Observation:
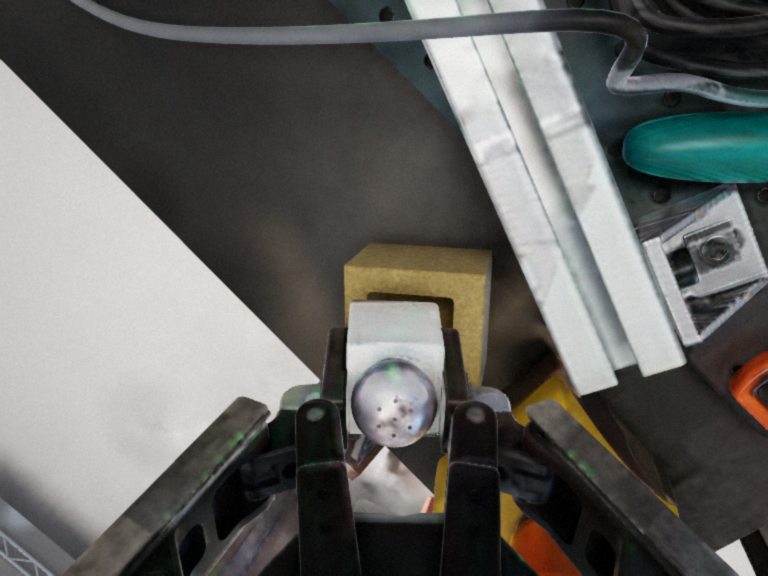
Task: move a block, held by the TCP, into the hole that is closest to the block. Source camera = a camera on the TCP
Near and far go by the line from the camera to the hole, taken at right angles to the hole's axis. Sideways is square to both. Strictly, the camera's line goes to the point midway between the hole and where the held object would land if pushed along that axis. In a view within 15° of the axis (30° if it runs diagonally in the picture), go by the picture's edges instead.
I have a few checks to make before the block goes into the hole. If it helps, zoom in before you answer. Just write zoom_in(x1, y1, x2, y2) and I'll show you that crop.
zoom_in(210, 290, 490, 570)
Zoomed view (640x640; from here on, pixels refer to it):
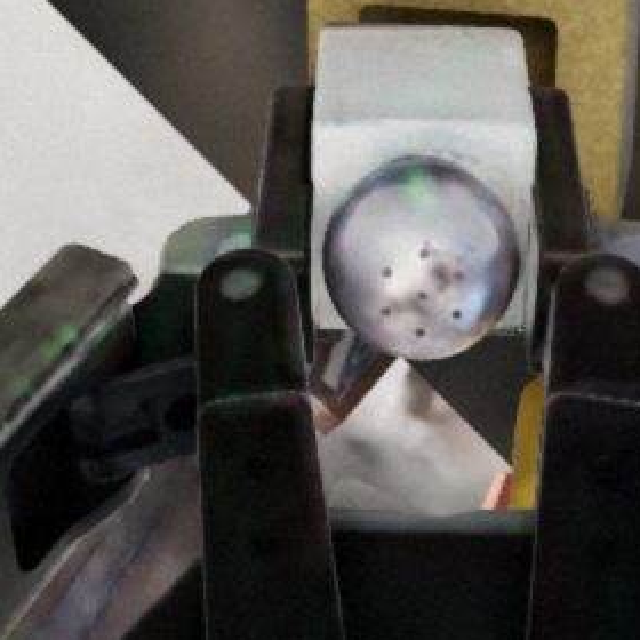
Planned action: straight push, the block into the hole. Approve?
Not yet. Tilt the block's back end 8 degrees left and 13 degrees away from the camera, pivoting on its leading end. Move the block 4.5 mm right and 2.9 mm toward the camera. Then slide it straight in.
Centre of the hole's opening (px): [455, 105]
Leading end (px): [416, 121]
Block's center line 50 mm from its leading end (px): [419, 214]
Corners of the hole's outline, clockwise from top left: [358, 3], [558, 18], [550, 205], [360, 185]
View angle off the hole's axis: 25 degrees
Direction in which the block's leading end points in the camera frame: [0.01, -0.16, 0.99]
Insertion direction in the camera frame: [0.24, -0.29, 0.93]
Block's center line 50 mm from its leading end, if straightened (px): [336, 256]
